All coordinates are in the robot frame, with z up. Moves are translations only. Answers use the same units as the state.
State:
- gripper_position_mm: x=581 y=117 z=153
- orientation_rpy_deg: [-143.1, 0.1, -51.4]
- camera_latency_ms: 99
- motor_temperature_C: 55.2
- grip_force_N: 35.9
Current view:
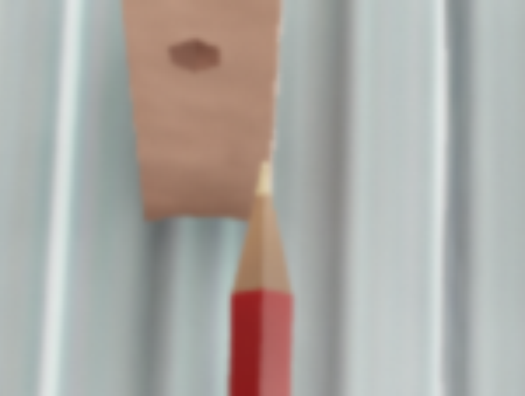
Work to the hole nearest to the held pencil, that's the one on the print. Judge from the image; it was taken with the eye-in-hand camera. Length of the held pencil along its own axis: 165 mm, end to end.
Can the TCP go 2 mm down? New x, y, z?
x=581 y=117 z=151
